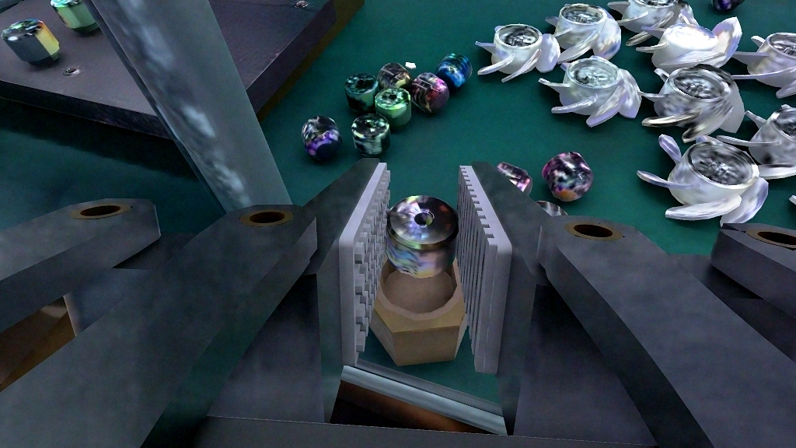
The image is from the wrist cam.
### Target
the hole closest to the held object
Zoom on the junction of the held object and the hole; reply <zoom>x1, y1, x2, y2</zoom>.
<zoom>280, 180, 500, 400</zoom>
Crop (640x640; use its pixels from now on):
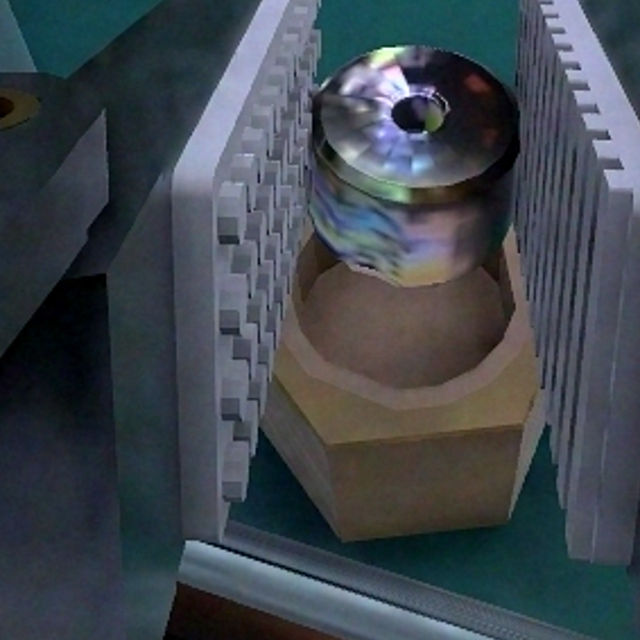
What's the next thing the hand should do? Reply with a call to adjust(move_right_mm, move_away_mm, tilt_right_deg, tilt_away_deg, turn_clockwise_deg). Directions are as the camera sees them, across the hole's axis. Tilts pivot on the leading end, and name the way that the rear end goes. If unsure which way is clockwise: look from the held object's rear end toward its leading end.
adjust(-0.5, 5.2, -4, -6, 0)
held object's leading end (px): (407, 233)
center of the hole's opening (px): (403, 285)
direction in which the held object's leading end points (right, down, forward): [-0.01, 0.68, 0.73]
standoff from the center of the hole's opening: 0.020 m
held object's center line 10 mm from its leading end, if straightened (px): (405, 174)
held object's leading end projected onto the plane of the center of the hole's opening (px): (409, 327)
